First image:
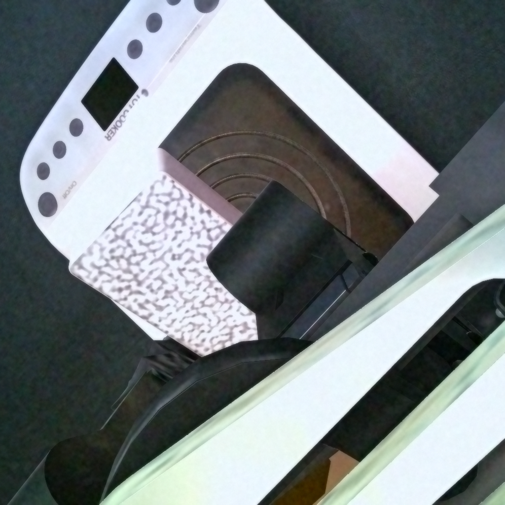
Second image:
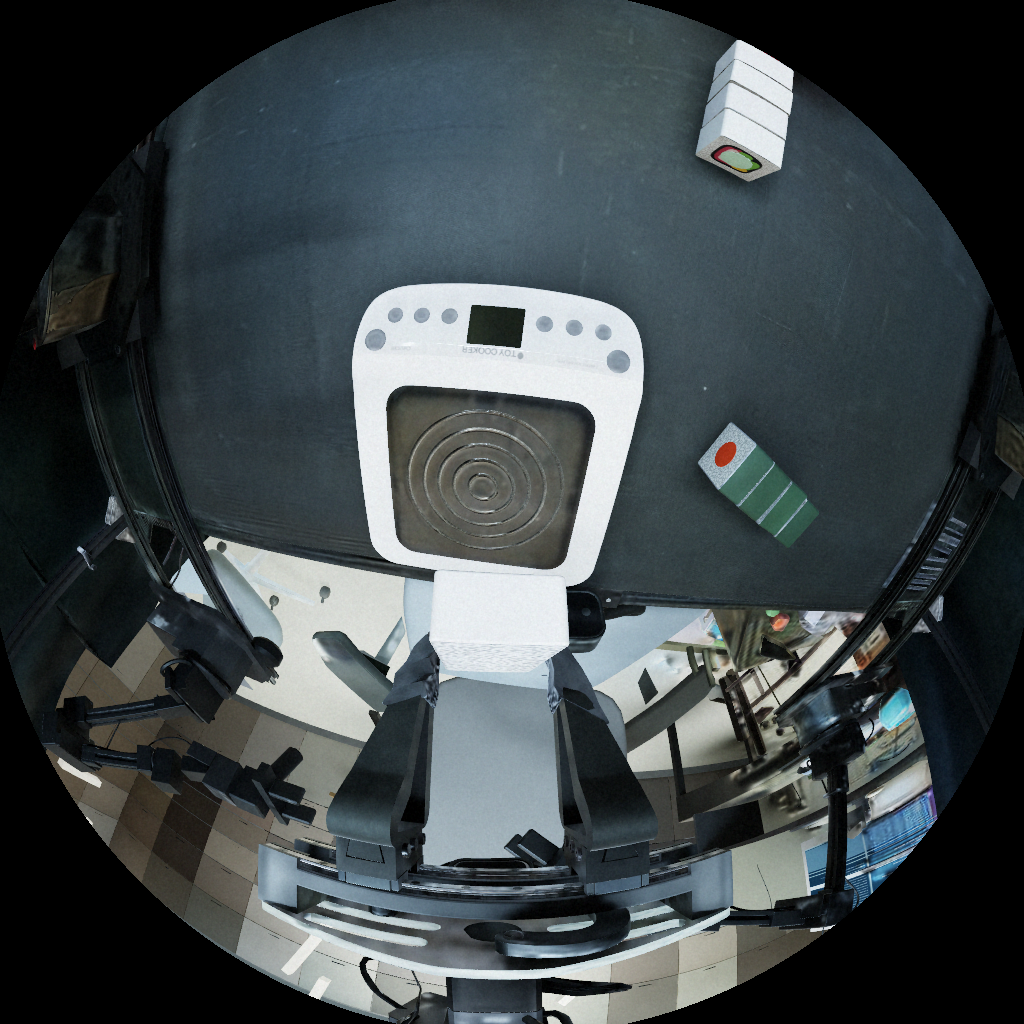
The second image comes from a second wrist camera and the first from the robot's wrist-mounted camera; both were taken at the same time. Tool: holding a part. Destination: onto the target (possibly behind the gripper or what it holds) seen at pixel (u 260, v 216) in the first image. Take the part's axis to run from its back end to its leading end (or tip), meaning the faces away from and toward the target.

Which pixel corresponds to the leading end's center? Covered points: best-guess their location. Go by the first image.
[206, 259]

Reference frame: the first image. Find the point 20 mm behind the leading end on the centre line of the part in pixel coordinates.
[214, 292]

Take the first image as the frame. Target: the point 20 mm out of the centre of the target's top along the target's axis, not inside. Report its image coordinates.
[250, 227]

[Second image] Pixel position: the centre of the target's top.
[499, 488]

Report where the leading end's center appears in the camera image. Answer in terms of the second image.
[493, 605]

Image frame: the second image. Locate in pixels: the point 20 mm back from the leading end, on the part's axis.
[492, 658]

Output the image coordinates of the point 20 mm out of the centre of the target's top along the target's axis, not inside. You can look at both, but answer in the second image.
[495, 507]

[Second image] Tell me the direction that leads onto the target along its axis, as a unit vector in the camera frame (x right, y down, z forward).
[0.08, -0.55, 0.83]

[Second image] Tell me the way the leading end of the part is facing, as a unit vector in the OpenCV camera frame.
[0.00, -0.86, 0.52]

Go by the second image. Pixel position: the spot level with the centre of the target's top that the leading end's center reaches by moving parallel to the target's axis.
[512, 486]

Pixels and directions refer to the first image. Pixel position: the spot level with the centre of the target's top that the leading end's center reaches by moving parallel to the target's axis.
[266, 201]

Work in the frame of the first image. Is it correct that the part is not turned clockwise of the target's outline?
No

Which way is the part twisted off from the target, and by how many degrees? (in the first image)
Clockwise, 2°

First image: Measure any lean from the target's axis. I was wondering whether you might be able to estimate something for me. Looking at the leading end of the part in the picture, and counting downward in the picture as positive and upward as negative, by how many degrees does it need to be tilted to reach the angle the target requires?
+11°

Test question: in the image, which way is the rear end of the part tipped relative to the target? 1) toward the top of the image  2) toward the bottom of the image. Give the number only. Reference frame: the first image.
2

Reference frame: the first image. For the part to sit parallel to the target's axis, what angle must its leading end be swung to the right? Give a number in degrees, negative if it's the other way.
23

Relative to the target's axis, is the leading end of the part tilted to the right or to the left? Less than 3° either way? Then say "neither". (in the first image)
left

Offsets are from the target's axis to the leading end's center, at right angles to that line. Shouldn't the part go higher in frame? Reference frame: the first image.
No
